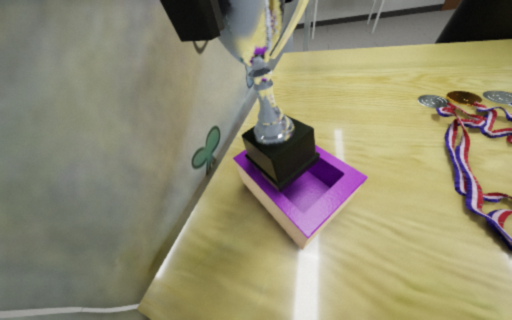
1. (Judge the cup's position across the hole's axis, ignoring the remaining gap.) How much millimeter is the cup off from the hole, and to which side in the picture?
16.9 mm to the left
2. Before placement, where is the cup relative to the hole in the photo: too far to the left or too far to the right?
It's too far to the left.
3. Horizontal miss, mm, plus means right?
-16.9 mm
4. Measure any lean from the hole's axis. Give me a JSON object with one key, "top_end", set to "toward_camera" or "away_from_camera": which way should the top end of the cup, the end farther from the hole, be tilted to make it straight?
{"top_end": "toward_camera"}
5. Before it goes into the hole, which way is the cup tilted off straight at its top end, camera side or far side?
Far side
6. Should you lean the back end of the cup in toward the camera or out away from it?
toward
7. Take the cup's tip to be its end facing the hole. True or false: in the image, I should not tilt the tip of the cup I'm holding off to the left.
False
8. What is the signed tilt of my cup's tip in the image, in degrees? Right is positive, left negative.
5°
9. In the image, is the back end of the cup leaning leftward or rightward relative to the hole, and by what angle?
Leftward, 5°
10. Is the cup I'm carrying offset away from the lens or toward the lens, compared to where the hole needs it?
It's offset away from the lens.
